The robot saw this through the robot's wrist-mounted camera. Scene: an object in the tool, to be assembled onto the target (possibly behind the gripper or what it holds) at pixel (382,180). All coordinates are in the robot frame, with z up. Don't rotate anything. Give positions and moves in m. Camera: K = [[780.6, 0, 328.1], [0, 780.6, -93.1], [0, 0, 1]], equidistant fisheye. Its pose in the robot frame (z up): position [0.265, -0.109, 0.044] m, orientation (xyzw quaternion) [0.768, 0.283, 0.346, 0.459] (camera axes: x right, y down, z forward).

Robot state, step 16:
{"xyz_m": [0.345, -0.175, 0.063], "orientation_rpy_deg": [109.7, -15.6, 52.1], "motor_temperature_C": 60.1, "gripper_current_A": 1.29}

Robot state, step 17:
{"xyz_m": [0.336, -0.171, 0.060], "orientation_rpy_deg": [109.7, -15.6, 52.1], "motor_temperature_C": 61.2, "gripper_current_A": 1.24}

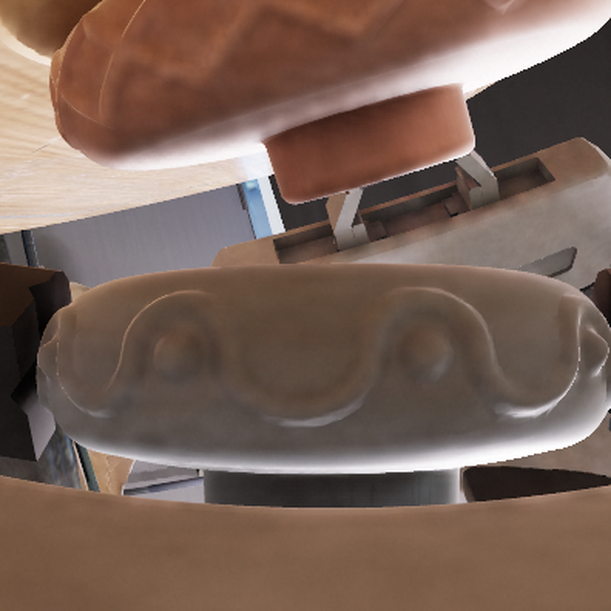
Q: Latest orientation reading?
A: [109.7, -15.6, 52.1]
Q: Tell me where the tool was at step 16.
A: [0.345, -0.175, 0.063]
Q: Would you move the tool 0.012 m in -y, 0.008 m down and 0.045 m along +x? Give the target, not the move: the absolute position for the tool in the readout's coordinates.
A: [0.381, -0.183, 0.052]
